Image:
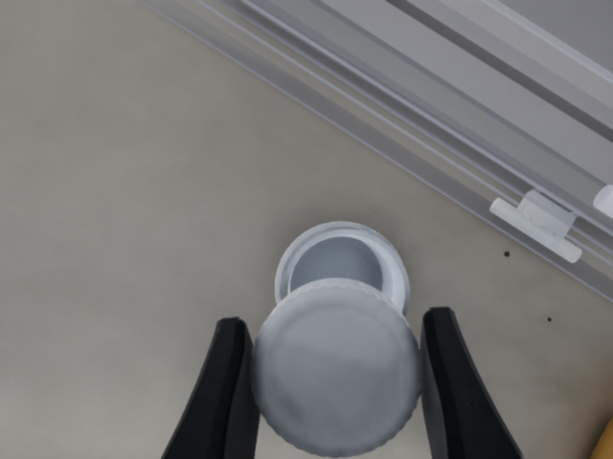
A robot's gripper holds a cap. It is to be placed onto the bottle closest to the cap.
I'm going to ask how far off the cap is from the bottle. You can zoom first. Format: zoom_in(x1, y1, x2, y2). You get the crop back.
zoom_in(160, 129, 490, 459)
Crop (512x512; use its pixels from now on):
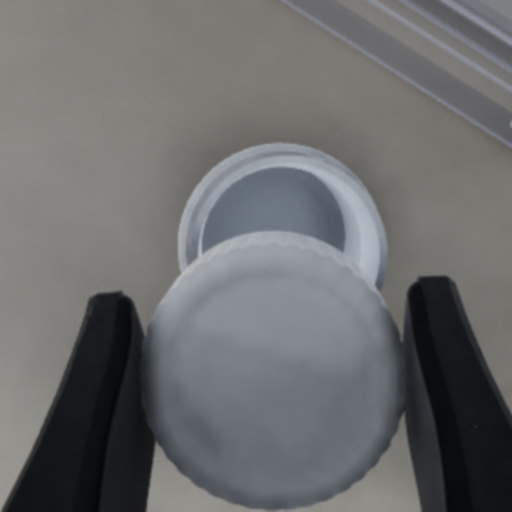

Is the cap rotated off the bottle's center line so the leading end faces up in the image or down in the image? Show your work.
Leading end at [274, 348]
10 mm back along its center line: [272, 365]
If it were straight, that would be at [277, 360]
The difference has a component of 5.0 px down in the image
At about 7.22 px/mm, that's 5.0 / 7.22 = 0.7 mm
Its rear end leans asin(0.7 / 10) = 4° that way, so its leading end points up in the image
Answer: Up

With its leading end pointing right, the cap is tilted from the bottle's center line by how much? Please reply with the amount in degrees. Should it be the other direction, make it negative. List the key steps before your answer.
Leading end at [274, 348]
10 mm back along its center line: [272, 365]
If it were straight, that would be at [277, 360]
The difference has a component of 4.9 px left
At about 7.16 px/mm, that's 4.9 / 7.16 = 0.7 mm
Its rear end leans asin(0.7 / 10) = 4° that way, so its leading end points right
Answer: 4

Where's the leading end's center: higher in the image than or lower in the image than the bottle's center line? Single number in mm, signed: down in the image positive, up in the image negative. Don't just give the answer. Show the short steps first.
Leading end at [274, 348], bottle at [289, 253]
Gap along the axis ≈ 4.5 mm
Pushed straight on, it lands at [272, 343]
Its miss has a component of 90.2 px down in the image
Scale that way ≈ 6.48 px/mm
Offset = 90.2 / 6.48 = 13.9 mm
Answer: 13.9

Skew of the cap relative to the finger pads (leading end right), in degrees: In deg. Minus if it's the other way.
-1

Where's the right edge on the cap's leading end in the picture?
[393, 350]

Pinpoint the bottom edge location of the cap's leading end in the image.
[274, 466]

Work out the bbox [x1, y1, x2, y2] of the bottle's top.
[189, 154, 388, 353]

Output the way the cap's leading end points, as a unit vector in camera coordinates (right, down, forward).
[0.07, -0.03, 1.00]

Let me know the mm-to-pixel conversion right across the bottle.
6.4

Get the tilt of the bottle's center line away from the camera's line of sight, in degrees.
5°

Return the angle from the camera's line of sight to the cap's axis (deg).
13°

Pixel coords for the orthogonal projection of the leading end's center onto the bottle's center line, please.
[291, 255]

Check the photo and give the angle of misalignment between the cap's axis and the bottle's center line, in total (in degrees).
6°
